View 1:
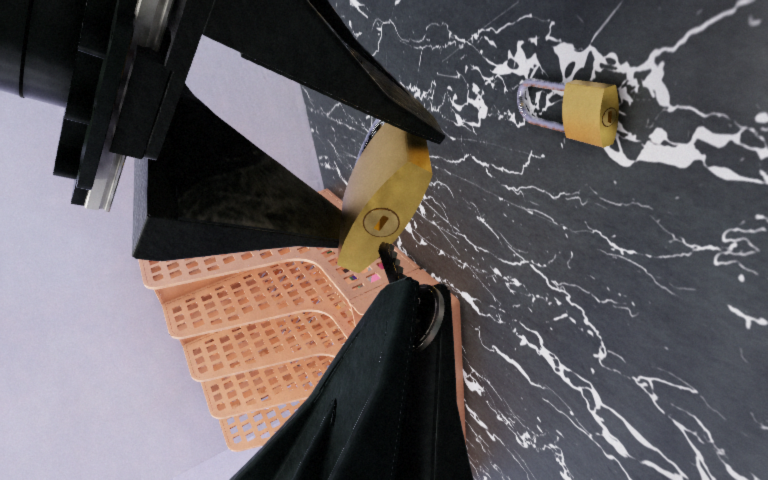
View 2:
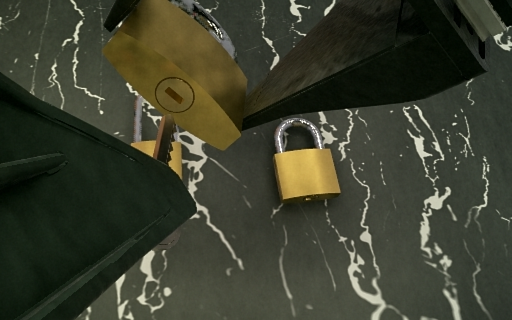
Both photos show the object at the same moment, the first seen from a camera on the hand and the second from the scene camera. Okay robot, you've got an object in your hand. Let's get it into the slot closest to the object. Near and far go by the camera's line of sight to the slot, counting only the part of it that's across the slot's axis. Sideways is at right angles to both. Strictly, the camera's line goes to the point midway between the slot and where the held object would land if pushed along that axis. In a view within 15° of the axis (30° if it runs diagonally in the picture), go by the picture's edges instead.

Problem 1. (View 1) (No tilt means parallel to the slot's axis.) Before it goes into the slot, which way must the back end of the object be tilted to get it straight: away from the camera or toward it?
The back end must be tilted 4° away from the camera.
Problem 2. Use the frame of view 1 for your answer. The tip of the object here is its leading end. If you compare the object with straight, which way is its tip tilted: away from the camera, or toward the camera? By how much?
Away from the camera, 4 degrees
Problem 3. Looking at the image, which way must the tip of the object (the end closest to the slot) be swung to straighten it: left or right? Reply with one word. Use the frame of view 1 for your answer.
right
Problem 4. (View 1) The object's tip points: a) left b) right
a
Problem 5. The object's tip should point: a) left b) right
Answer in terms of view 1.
b
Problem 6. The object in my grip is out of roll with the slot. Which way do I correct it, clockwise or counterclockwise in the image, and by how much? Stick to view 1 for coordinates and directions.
Counterclockwise, by 10°.
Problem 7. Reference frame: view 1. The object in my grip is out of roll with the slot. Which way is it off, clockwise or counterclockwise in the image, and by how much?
Clockwise, by 10°.
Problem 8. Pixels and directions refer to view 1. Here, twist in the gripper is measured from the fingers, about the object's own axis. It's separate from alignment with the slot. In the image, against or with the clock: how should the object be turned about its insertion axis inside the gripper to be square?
against the clock
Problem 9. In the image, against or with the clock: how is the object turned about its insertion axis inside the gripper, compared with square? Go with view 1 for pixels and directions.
with the clock
